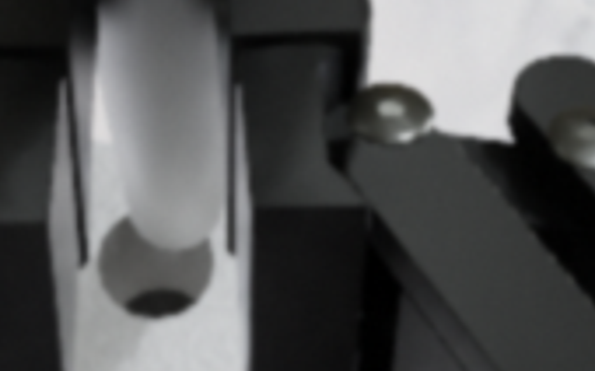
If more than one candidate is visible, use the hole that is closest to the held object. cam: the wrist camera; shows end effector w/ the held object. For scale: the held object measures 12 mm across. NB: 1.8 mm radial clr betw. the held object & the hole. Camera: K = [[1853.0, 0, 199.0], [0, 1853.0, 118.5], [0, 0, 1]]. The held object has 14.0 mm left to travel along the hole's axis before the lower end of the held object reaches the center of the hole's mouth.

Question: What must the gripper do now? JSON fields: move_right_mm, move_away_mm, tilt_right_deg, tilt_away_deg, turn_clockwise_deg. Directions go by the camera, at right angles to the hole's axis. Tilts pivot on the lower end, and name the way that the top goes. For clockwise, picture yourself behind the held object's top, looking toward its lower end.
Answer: {"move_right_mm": -3.0, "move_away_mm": -2.9, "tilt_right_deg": 0, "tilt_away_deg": 12, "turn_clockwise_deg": 0}

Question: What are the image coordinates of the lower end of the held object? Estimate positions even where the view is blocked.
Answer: (175, 203)

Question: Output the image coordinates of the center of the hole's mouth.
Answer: (155, 262)

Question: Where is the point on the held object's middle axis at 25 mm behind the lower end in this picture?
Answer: (173, 170)

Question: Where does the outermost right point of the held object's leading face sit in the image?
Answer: (223, 200)

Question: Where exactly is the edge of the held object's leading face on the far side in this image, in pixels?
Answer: (172, 156)

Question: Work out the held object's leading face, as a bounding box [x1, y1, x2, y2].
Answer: [128, 157, 222, 250]

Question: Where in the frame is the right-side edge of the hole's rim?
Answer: (214, 258)

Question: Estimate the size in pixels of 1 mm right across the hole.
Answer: 7.5

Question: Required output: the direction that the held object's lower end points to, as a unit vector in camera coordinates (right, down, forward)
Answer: [0.00, 0.20, 0.98]

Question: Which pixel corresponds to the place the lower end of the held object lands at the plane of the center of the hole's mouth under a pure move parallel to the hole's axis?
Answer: (177, 240)
